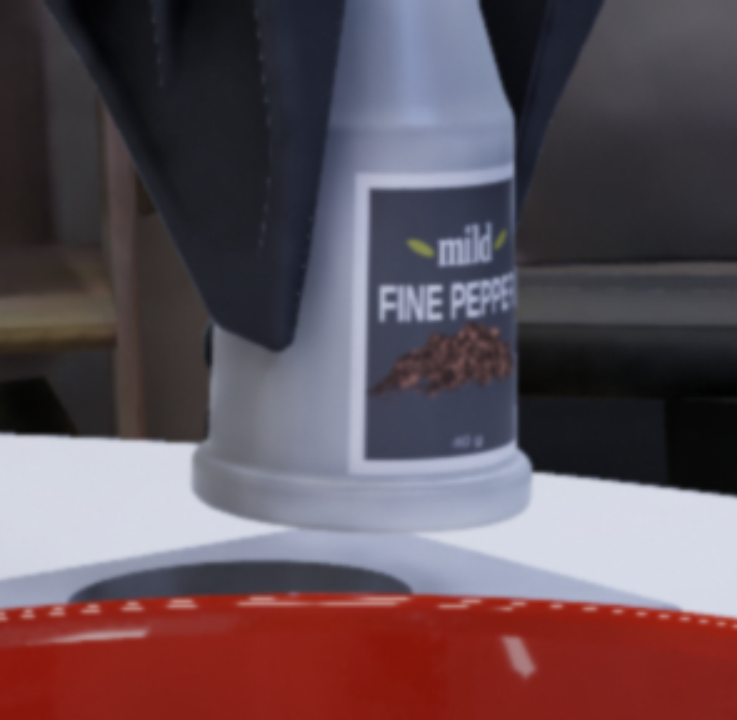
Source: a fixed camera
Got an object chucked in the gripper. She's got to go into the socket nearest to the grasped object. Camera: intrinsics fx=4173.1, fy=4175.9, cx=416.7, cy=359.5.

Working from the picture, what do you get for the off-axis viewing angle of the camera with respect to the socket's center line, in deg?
77 deg
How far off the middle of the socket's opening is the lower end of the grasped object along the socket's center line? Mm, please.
14.7 mm
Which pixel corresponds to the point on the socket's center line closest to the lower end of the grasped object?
(235, 492)
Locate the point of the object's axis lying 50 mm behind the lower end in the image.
(372, 128)
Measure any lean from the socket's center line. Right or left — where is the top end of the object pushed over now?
It is pushed over to the right.
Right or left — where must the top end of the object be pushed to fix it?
It must be pushed to the left.
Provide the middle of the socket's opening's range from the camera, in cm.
57.1 cm
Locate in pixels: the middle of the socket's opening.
(239, 598)
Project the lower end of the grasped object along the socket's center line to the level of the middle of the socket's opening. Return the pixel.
(364, 606)
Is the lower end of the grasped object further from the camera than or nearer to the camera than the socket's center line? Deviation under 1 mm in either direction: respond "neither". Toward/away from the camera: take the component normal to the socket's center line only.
nearer
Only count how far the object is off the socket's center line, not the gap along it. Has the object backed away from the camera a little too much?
No
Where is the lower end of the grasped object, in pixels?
(360, 499)
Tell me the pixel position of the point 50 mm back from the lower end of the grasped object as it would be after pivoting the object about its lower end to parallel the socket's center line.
(347, 128)
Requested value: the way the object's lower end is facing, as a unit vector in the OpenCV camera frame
[-0.03, 0.99, 0.17]
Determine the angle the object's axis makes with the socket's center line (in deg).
4 deg
